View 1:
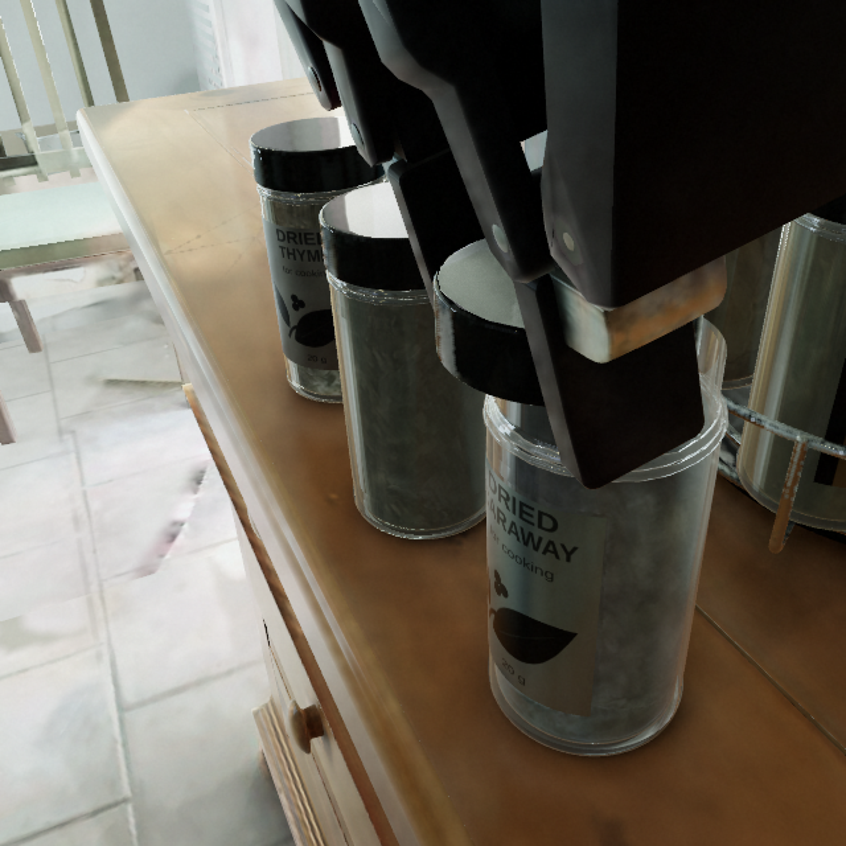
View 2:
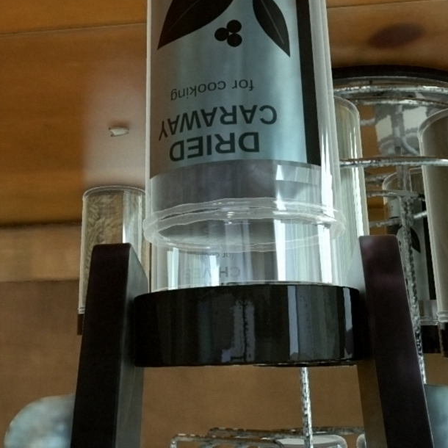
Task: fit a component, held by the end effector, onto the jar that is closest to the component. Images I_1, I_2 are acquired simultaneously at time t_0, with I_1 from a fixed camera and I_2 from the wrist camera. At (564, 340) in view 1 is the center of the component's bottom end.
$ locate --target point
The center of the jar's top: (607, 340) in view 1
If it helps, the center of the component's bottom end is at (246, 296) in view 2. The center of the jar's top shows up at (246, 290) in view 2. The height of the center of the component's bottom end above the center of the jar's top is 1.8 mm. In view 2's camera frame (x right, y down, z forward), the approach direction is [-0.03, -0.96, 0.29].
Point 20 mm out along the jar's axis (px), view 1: (615, 230)
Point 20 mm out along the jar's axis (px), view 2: (250, 391)
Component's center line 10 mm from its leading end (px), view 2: (248, 349)
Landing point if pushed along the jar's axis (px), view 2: (246, 286)
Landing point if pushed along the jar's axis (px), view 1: (564, 350)
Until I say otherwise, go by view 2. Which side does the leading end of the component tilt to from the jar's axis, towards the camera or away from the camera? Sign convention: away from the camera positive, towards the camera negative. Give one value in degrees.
0.5
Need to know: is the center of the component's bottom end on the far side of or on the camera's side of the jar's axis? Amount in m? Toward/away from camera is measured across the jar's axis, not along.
0.0085 m to the camera's side
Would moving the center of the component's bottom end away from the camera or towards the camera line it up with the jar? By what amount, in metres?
0.0085 m away
